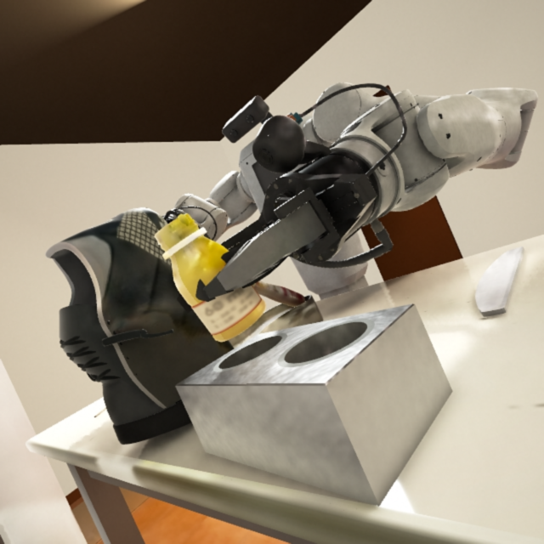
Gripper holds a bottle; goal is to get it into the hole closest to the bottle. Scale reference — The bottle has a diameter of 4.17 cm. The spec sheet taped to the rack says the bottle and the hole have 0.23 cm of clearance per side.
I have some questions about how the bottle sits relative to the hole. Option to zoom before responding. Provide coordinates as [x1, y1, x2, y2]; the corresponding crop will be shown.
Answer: [120, 160, 380, 420]
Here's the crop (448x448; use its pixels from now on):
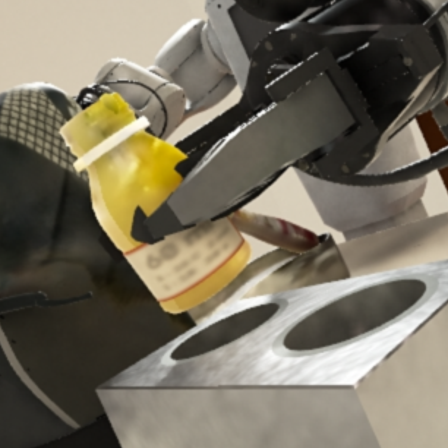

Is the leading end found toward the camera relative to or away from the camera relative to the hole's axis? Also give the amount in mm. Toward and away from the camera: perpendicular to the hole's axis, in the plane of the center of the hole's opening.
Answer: Unclear from this view: somewhere between 9 mm toward and 3 mm away. A closer look or another angle would help.

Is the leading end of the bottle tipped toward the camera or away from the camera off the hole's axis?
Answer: away

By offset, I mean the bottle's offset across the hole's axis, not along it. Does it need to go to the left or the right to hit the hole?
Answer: left

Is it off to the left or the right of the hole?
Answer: right

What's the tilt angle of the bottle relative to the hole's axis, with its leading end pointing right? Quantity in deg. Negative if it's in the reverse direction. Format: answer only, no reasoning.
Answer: +11

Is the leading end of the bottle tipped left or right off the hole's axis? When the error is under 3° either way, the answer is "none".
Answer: right

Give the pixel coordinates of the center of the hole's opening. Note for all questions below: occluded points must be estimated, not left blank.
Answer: (225, 330)

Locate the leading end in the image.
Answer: (211, 283)

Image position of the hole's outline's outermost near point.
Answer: (230, 342)

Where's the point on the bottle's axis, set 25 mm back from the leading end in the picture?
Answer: (175, 231)

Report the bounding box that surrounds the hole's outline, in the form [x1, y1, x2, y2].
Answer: [170, 303, 279, 360]

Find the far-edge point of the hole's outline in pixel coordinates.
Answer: (220, 319)

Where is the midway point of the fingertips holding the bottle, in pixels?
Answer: (118, 240)

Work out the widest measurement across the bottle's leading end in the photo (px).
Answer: 102 px

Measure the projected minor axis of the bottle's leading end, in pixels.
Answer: 24 px

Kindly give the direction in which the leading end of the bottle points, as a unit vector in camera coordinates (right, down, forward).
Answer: [0.56, 0.81, 0.16]

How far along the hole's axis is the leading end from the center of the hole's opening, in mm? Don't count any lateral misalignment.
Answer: 19 mm

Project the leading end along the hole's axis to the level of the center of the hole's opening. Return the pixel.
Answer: (231, 326)
